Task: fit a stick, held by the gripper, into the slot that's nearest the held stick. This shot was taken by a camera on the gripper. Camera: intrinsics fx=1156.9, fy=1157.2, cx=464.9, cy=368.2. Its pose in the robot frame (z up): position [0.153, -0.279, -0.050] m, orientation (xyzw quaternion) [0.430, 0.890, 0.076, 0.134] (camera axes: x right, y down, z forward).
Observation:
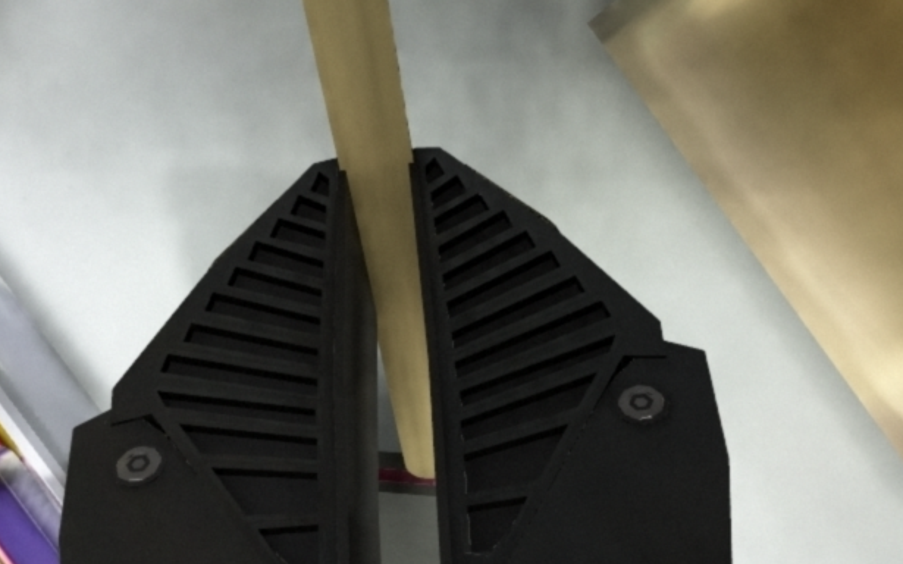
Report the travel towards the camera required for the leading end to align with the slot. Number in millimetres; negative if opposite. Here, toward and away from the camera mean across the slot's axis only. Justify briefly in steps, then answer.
Leading end at (436, 474), slot at (404, 476)
Gap along the axis ≈ 1.0 mm
Pushed straight in, it lands at (436, 478)
Its miss has a component of 6.3 px closer to the camera
Scale that way ≈ 4.37 px/mm
Offset = 6.3 / 4.37 = 1.4 mm
Answer: -1.4
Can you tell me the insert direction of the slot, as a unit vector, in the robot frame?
[0.70, 0.51, -0.49]
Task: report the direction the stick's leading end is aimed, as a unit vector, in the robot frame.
[0.66, 0.50, -0.56]
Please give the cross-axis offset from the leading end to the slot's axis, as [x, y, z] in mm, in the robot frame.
[3.4, -4.4, 0.2]
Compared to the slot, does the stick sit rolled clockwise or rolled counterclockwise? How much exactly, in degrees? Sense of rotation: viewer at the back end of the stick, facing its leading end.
counterclockwise, 12°
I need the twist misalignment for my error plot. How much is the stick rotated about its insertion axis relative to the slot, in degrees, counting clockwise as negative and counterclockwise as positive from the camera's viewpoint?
12°
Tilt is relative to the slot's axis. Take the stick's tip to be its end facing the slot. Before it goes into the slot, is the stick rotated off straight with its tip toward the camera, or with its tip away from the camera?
It's rotated with its tip away from the camera.
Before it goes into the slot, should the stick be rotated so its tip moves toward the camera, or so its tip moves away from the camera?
It should be rotated so its tip moves toward the camera.
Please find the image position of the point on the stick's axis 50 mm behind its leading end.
(395, 263)
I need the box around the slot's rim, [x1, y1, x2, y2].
[374, 468, 435, 484]
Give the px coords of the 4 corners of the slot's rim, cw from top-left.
(377, 468), (435, 473), (433, 484), (374, 479)
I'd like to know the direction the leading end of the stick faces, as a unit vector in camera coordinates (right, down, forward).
[0.09, 0.66, 0.75]
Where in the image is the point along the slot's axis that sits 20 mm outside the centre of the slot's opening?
(391, 396)
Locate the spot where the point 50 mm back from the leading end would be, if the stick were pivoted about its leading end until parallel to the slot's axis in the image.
(405, 245)
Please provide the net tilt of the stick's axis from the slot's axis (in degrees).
5°
